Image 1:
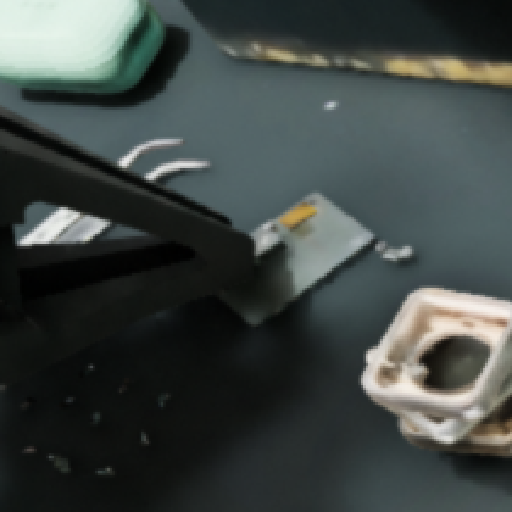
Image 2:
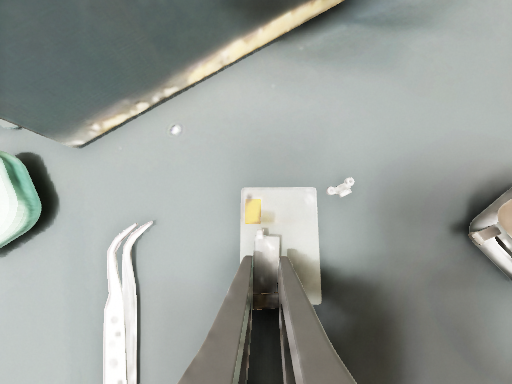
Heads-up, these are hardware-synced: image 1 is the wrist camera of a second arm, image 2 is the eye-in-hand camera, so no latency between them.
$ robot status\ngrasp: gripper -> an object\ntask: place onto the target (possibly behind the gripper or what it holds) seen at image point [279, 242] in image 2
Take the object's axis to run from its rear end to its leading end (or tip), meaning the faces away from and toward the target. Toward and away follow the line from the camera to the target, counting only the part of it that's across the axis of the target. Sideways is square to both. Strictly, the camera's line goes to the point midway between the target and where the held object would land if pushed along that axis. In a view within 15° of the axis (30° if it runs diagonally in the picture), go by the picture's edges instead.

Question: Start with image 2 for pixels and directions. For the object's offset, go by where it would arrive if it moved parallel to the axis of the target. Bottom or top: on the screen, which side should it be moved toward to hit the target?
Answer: top
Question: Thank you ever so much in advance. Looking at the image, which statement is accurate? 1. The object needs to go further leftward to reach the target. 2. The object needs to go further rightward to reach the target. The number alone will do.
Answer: 2
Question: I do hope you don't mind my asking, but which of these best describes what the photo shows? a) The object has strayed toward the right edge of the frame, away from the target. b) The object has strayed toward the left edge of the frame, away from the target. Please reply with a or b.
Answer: b
